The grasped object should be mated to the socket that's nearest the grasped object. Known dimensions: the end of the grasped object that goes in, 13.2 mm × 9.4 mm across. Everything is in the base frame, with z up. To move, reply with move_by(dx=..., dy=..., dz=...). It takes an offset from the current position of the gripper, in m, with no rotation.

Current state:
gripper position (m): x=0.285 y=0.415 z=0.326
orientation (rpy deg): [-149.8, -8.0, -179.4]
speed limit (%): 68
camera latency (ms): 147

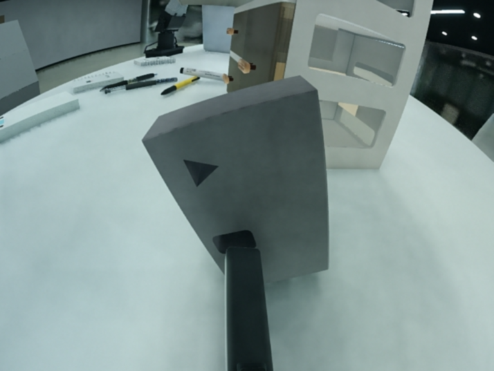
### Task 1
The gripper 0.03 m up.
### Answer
move_by(dx=0.000, dy=0.000, dz=0.030)
